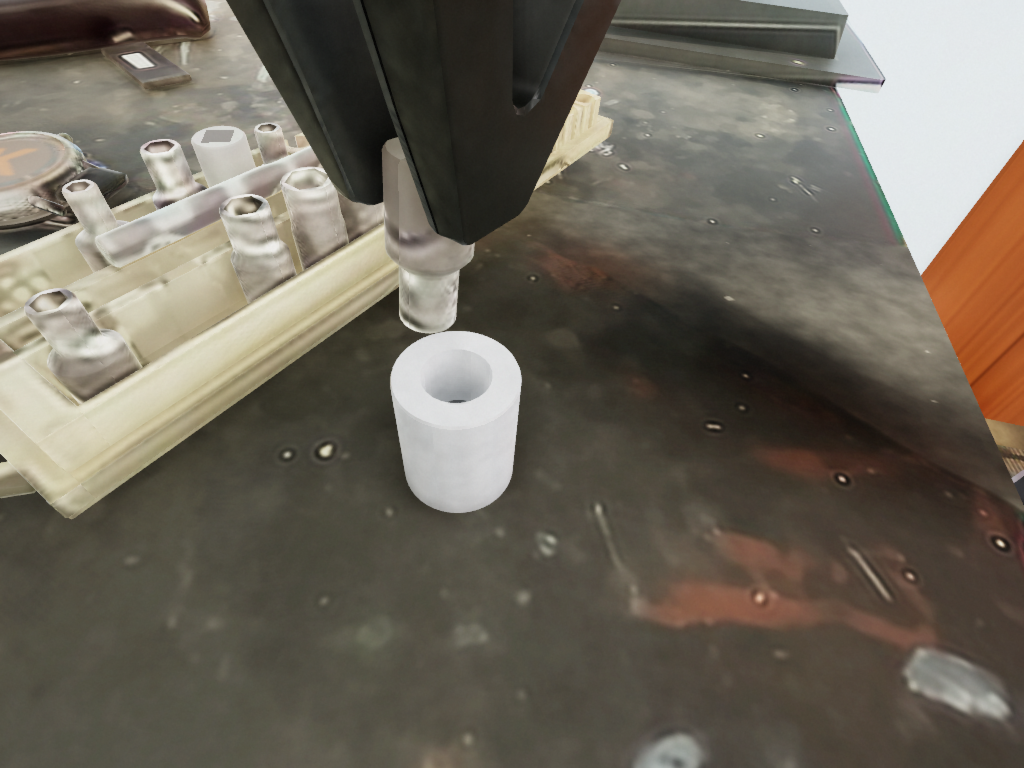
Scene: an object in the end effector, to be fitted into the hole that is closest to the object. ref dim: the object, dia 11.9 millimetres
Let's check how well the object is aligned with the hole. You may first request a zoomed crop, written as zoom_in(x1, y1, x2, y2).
zoom_in(190, 180, 540, 530)
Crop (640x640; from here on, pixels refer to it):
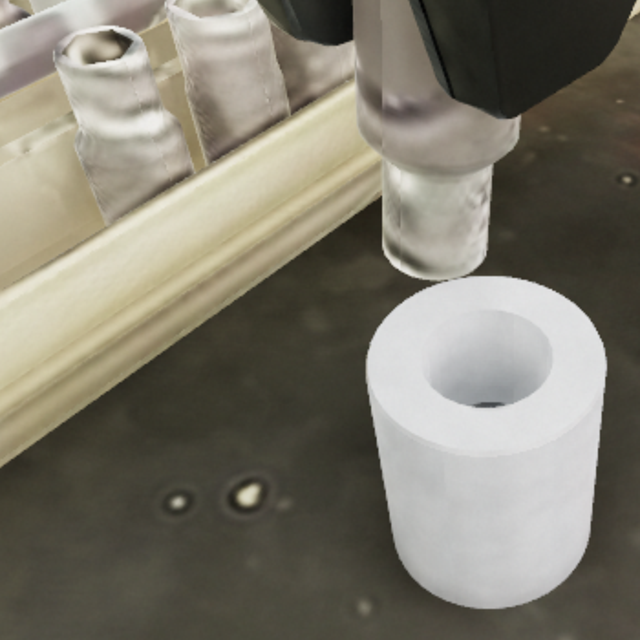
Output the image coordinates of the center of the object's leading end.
(435, 251)
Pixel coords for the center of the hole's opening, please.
(487, 356)
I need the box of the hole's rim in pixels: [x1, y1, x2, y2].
[419, 309, 553, 407]
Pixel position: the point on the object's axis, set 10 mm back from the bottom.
(438, 143)
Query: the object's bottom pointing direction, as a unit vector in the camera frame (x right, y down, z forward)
[-0.13, 0.73, 0.67]
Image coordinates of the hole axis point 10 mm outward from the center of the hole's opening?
(484, 283)
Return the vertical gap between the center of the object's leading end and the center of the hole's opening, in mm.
18.1 mm
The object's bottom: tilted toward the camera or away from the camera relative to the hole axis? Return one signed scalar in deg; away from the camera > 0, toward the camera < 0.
-5.2
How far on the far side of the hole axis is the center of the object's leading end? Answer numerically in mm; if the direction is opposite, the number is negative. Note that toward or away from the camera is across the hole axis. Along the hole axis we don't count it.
-4.4
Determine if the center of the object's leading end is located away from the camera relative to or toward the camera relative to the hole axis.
toward
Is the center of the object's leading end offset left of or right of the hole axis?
left
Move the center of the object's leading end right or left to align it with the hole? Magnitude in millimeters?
right, 4.1 mm
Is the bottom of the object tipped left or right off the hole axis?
left
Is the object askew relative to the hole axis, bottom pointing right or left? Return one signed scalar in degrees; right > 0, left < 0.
-5.0
